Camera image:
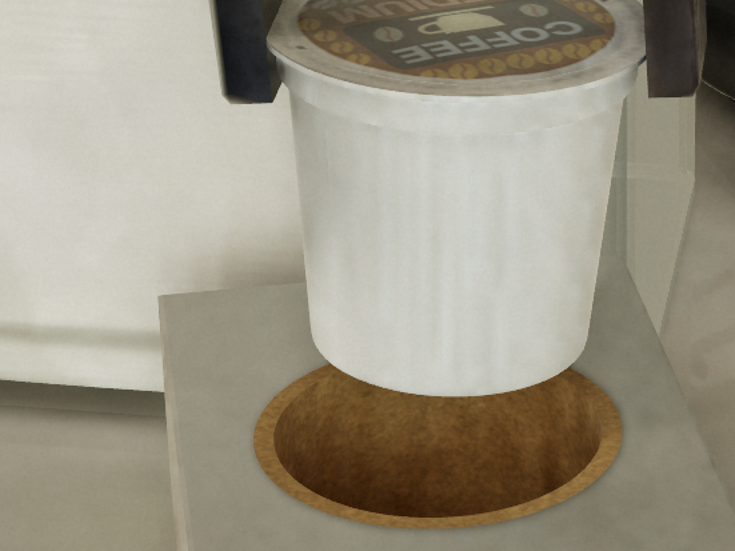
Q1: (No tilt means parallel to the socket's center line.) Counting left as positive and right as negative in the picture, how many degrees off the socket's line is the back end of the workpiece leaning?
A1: -3°
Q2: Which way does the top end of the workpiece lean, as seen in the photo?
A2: Right
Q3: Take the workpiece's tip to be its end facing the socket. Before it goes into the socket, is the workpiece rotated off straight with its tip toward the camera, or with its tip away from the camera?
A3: It's rotated with its tip toward the camera.
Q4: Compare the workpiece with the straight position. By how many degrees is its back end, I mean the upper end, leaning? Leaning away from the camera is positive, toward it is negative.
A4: +2°
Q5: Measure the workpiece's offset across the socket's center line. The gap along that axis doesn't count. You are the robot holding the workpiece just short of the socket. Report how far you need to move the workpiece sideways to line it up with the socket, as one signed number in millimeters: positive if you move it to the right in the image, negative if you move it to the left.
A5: -1.8 mm
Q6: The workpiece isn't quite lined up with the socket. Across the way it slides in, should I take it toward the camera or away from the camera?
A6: toward
